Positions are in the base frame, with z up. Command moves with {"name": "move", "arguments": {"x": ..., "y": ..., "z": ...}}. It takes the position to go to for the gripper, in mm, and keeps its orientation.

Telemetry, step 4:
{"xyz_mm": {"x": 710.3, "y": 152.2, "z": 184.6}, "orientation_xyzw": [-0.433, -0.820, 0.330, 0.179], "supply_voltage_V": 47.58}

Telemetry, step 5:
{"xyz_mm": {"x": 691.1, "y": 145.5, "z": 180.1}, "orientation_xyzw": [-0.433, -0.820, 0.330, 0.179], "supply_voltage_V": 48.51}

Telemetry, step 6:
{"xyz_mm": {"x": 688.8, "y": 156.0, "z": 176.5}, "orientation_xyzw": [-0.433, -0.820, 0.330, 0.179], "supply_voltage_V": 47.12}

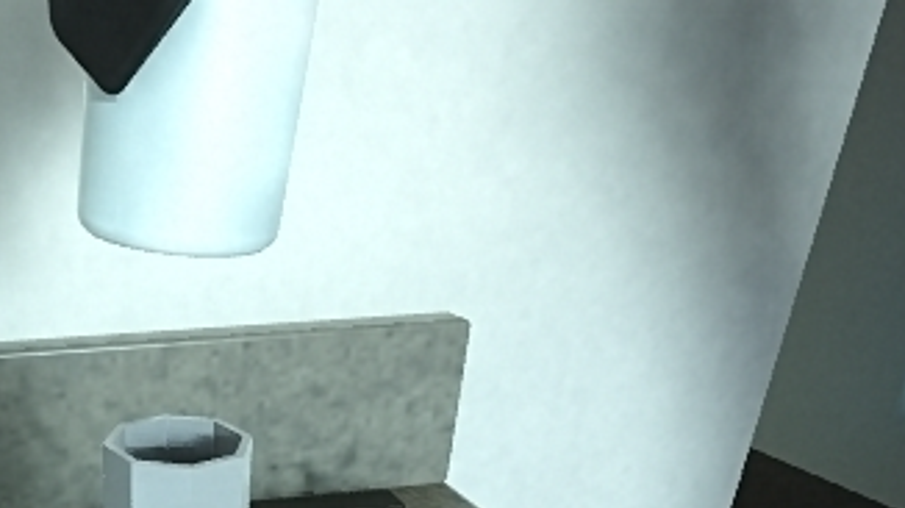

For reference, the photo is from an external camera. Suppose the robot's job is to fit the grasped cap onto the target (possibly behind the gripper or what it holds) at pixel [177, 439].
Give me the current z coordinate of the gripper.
176.5
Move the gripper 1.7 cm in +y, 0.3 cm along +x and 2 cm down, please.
{"name": "move", "arguments": {"x": 691.8, "y": 173.0, "z": 156.5}}
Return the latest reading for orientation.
[-0.433, -0.820, 0.330, 0.179]
